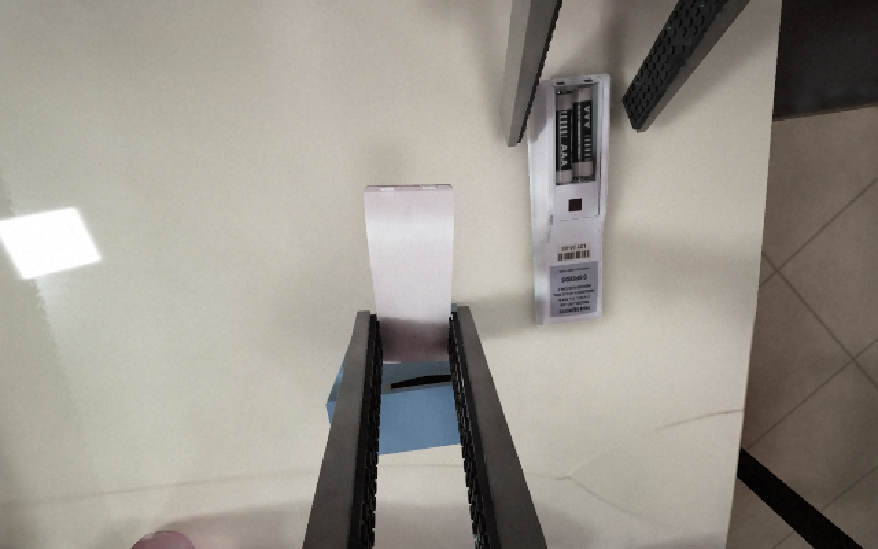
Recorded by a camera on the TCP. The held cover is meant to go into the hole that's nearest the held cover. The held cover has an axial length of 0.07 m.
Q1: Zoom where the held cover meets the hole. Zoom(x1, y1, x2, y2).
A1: zoom(250, 160, 580, 490)
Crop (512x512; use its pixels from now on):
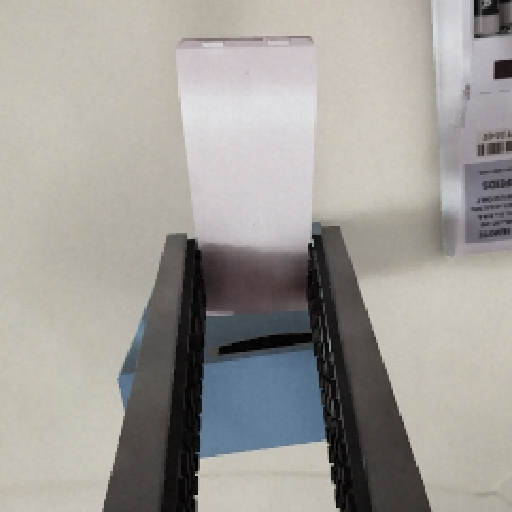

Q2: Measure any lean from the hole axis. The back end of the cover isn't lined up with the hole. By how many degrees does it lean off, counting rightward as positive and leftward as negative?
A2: +4°

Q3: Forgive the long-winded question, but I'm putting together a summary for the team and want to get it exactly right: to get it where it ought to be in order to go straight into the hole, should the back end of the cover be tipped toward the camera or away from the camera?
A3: Away
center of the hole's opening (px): (273, 341)
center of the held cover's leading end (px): (257, 310)
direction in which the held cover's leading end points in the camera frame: [-0.01, 0.82, 0.57]
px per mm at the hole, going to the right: 4.0
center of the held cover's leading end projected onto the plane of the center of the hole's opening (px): (262, 342)
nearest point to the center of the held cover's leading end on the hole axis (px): (268, 309)
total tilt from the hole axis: 21 deg
